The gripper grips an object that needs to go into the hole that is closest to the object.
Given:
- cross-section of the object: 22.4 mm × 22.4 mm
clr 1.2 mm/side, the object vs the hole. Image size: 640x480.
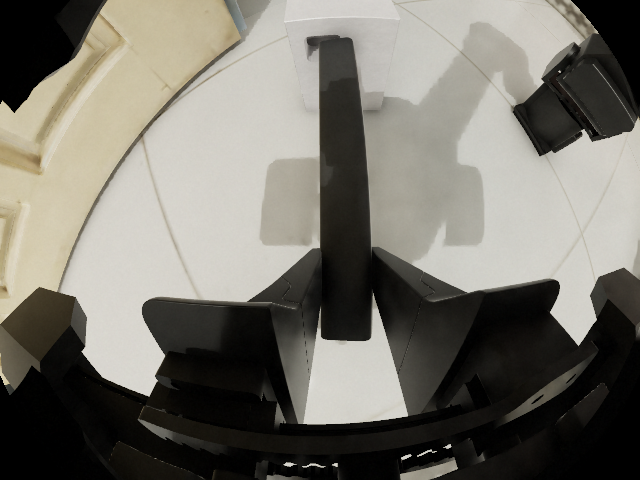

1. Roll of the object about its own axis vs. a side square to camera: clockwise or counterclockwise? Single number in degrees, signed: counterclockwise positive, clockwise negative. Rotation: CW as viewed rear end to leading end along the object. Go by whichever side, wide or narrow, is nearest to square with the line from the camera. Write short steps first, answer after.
Across its leading end, its midline runs from (321,53) to (354,48)
Square to the camera, that would run from (321,51) to (354,49)
So it's rolled about 7° counterclockwise
Answer: 7
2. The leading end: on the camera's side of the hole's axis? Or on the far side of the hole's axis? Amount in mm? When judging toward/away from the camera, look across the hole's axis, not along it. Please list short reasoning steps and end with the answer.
Leading end at (337,50), hole at (323,48)
Gap along the axis ≈ 2.9 mm
Pushed straight in, it lands at (337,48)
Its miss has a component of 0.0 px towards the camera
Scale that way ≈ 1.04 px/mm
Offset = 0.0 / 1.04 = 0.0 mm
Answer: 0.0 mm
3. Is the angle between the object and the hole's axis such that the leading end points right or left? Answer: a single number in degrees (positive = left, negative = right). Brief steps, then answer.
Leading end at (337,50)
50 mm back along its center line: (341,103)
If it were straight, that would be at (343,104)
The difference has a component of 1.4 px left
At about 1.78 px/mm, that's 1.4 / 1.78 = 0.8 mm
Its rear end leans asin(0.8 / 50) = 1° that way, so its leading end points right
Answer: -1
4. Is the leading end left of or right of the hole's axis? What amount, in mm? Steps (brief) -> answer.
Leading end at (337,50), hole at (323,48)
Gap along the axis ≈ 2.9 mm
Pushed straight in, it lands at (337,48)
Its miss has a component of 13.9 px right
Scale that way ≈ 1.49 px/mm
Offset = 13.9 / 1.49 = 9.3 mm
Answer: 9.3 mm right
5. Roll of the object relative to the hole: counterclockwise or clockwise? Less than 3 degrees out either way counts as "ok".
counterclockwise
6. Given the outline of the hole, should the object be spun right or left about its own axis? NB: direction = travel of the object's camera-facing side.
right
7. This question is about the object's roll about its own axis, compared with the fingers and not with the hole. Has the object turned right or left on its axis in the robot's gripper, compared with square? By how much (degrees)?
13 degrees left
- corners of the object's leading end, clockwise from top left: (317,41), (351,36), (356,59), (325,63)
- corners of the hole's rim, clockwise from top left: (302,37), (341,34), (342,60), (307,62)
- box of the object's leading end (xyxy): [317, 36, 356, 63]
